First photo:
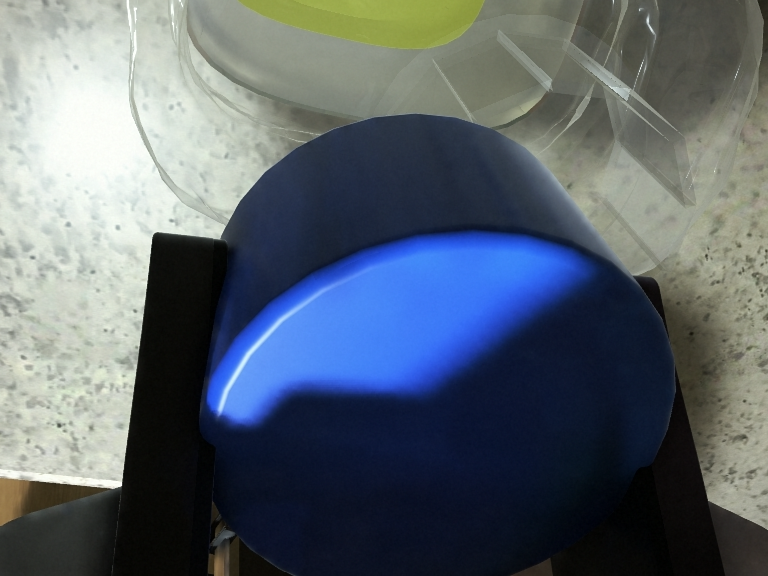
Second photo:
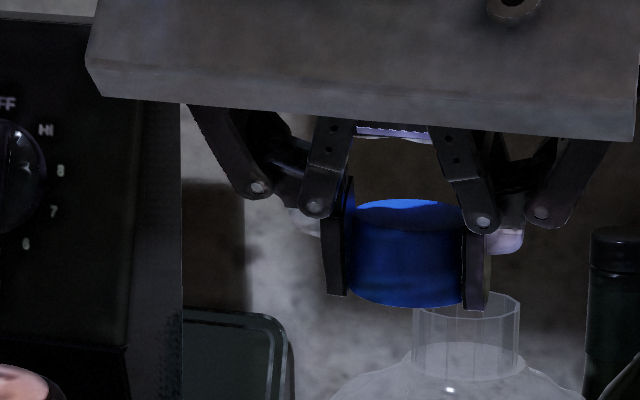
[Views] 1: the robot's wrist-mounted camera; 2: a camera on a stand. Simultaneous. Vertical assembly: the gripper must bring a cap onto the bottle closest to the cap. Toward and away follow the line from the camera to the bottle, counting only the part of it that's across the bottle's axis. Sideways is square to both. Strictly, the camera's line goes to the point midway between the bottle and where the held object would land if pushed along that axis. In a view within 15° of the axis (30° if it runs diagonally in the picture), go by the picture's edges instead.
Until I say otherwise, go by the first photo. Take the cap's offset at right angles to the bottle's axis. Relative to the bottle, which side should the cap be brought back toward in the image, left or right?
Right
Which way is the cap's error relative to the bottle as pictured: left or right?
Left
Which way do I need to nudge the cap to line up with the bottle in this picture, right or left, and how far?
Right, 19 mm
